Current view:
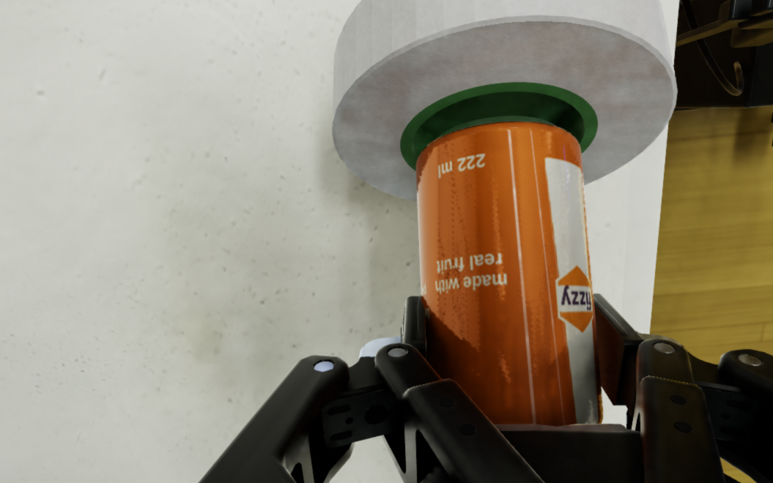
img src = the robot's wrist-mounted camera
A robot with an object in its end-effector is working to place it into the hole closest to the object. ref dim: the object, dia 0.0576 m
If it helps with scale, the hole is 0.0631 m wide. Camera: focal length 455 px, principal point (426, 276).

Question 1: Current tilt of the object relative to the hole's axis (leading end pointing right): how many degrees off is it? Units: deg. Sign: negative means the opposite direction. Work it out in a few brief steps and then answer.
Leading end at (495, 145)
50 mm back along its center line: (503, 283)
If it were straight, that would be at (505, 279)
The difference has a component of 2.0 px left
At about 2.99 px/mm, that's 2.0 / 2.99 = 0.7 mm
Its back end leans asin(0.7 / 50) = 1° that way, so its leading end points right
Answer: 1

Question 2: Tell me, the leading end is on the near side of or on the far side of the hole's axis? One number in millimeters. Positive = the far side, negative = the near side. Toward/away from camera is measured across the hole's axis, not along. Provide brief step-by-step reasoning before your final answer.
Leading end at (495, 145), hole at (496, 145)
Gap along the axis ≈ 3.5 mm
Pushed straight in, it lands at (494, 136)
Its miss has a component of 9.0 px to the near side
Scale that way ≈ 1.41 px/mm
Offset = 9.0 / 1.41 = 6.4 mm
Answer: -6.4

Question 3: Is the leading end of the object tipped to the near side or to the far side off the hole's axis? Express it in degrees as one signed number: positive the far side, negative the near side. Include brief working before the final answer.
If it were straight, the object would be seen about 60° from end-on
It's seen about 68° from end-on
Its back end leans 68 - 60 = 8° to the far side, so its leading end points to the near side
Answer: -8

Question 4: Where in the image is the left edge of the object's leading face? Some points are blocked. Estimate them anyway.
(429, 152)

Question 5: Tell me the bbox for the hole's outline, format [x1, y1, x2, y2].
[412, 91, 584, 182]

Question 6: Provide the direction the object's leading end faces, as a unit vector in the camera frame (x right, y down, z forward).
[-0.04, -0.99, 0.11]

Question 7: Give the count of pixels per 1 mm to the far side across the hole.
1.4
